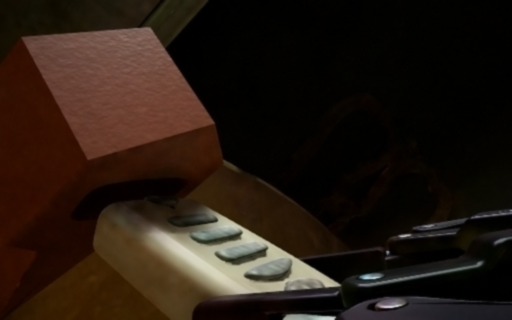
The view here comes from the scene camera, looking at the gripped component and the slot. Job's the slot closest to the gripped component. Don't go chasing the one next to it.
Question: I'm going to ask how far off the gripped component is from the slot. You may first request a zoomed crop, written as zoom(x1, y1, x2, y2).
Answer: zoom(10, 20, 310, 320)
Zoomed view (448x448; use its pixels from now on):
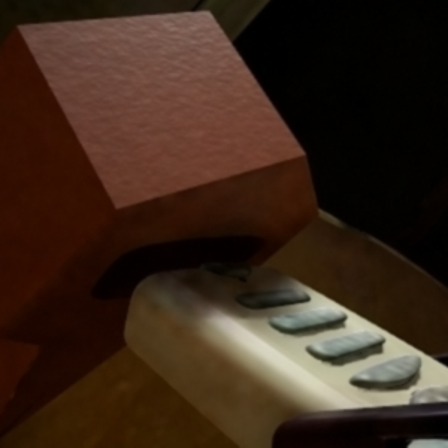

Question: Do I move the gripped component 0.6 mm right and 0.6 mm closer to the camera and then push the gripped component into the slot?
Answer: Not yet. Tilt the gripped component's rear end 19° left and 22° farther from the camera, pivoting on its leading end. Then make that move, and push it straight in.
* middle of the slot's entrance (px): [187, 265]
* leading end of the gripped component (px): [204, 300]
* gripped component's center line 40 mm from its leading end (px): [330, 389]
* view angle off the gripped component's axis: 54°
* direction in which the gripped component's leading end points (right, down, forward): [-0.80, -0.40, 0.45]
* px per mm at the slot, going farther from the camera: 1.4
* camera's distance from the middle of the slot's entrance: 14.9 cm
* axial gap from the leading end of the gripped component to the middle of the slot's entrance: 9.8 mm
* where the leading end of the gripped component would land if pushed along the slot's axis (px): [185, 267]
